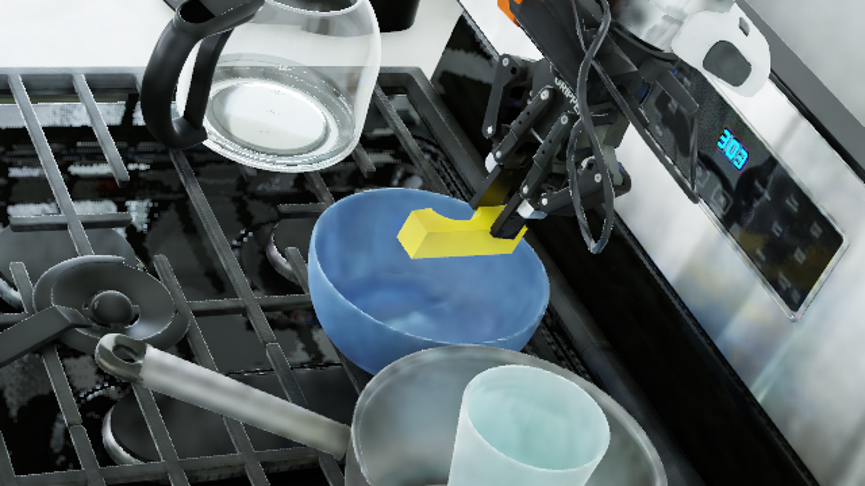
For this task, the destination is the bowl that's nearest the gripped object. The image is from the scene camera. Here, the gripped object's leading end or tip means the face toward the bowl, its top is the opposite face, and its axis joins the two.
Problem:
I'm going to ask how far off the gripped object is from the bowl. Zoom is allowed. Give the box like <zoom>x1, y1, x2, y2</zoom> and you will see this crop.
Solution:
<zoom>150, 6, 630, 486</zoom>
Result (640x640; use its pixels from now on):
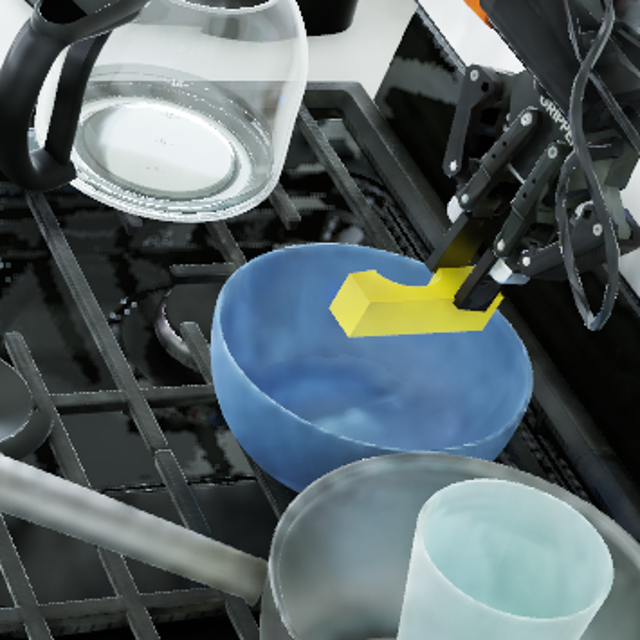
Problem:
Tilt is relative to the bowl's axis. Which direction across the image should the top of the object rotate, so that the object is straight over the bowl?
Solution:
Left
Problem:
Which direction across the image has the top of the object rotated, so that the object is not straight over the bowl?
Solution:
Right
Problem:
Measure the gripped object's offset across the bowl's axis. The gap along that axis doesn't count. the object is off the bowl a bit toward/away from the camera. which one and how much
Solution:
away, 9 mm
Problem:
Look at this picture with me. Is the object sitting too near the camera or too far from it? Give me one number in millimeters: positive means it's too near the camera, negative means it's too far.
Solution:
-9 mm
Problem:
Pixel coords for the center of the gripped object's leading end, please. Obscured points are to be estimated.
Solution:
[405, 318]
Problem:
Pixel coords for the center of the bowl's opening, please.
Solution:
[375, 343]
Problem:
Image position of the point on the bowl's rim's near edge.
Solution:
[344, 436]
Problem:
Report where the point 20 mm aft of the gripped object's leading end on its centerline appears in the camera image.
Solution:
[422, 290]
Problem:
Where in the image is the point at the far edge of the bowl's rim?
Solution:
[404, 258]
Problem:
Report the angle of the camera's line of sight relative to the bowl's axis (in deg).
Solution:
54.1°
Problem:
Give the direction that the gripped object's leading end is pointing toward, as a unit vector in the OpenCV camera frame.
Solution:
[-0.43, 0.72, 0.55]
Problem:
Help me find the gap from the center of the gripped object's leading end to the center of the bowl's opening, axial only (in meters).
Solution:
0.015 m
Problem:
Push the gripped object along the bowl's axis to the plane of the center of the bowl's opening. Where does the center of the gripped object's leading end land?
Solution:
[398, 339]
